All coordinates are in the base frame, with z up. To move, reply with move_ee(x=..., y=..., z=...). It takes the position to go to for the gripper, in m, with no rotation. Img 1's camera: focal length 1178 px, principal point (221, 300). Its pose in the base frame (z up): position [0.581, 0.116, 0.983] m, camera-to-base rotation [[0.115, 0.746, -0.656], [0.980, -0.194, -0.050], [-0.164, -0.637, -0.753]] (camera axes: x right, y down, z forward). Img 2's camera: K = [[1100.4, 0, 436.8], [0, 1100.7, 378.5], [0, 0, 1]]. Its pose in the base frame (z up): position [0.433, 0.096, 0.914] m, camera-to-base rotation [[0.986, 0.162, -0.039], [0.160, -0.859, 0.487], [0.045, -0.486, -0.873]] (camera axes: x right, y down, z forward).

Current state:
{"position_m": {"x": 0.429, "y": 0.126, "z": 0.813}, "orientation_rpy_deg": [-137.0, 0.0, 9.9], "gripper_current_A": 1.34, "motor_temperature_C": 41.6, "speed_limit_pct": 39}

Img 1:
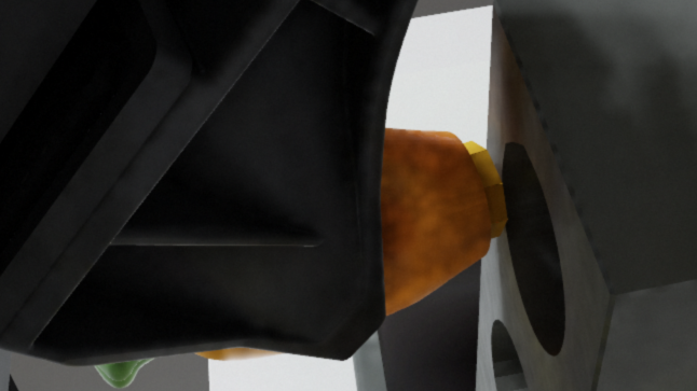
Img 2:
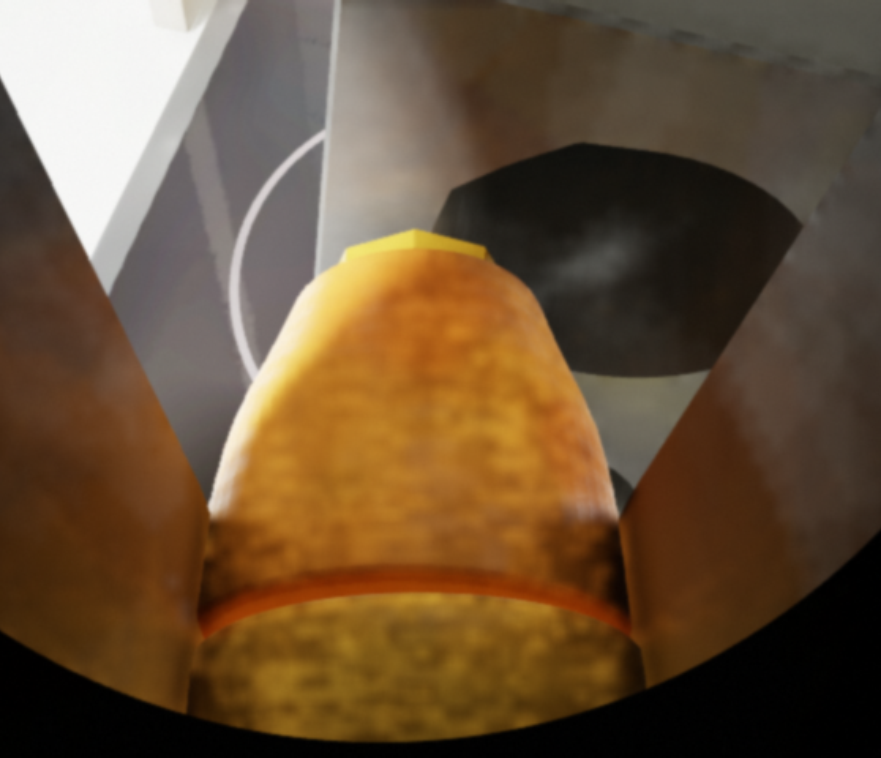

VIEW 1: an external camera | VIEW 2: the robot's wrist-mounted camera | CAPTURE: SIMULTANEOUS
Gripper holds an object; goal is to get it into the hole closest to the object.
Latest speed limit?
39%
